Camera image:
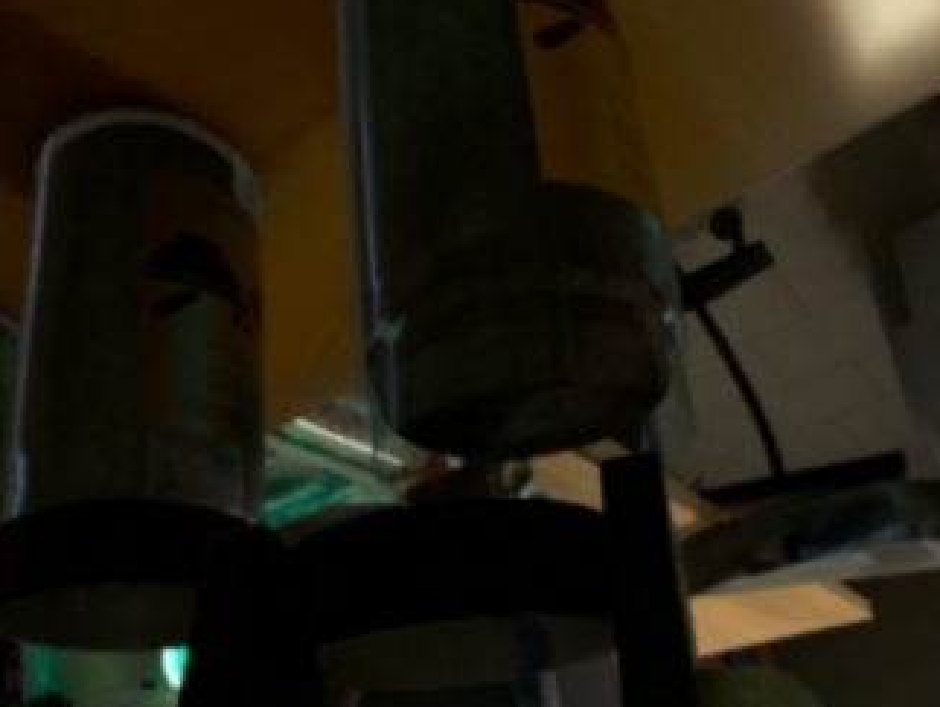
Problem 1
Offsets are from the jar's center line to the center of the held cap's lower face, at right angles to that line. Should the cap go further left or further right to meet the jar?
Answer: right
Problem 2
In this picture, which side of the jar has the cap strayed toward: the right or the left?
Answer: It has strayed toward the left.
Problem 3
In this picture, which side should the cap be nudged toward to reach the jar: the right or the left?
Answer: It should be nudged toward the right.
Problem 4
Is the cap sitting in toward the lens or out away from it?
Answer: out
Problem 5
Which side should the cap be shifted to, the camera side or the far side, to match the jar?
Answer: The camera side, 10.9 mm.
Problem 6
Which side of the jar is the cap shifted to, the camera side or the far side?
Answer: The far side, 10.9 mm.
